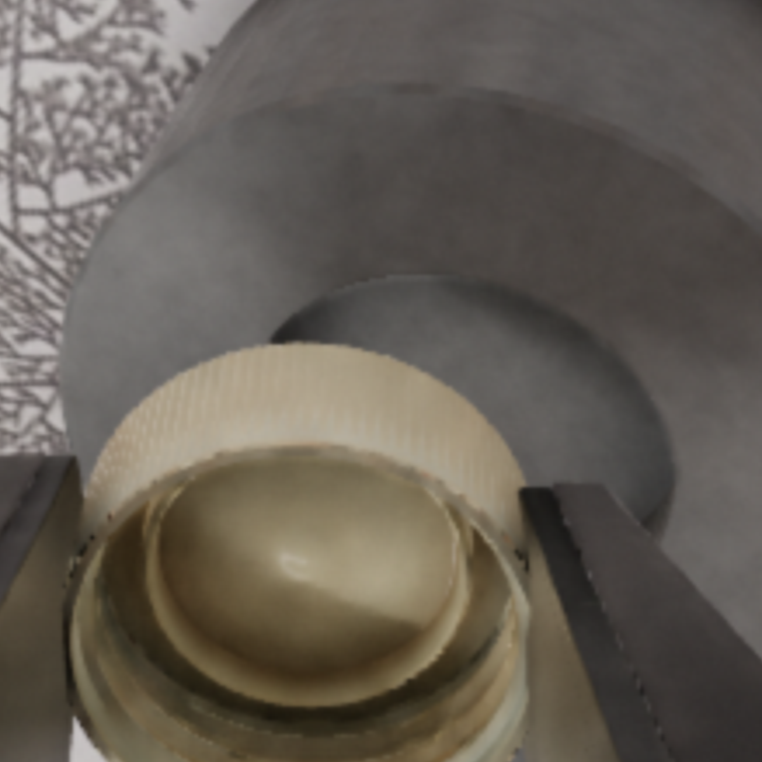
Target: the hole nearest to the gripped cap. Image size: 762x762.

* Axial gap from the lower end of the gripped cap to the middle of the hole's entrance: 19.4 mm
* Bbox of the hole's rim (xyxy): [241, 274, 673, 630]
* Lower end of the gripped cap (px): (307, 538)
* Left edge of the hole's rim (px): (248, 379)
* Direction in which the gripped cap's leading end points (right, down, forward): [0.07, -0.45, 0.89]
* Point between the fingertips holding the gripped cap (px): (302, 446)
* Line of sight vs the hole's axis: 39°
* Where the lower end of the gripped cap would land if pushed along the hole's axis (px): (377, 374)
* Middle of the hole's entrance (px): (452, 460)

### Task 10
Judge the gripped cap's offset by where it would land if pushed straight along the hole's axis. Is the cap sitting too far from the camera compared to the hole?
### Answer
No

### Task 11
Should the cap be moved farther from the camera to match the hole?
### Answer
Yes

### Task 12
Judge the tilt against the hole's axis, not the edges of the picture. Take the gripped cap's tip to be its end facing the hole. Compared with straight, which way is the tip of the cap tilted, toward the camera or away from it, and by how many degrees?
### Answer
Away from the camera, 10°

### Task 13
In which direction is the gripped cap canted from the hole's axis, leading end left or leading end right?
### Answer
Left

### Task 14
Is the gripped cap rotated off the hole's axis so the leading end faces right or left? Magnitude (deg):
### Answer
11° left
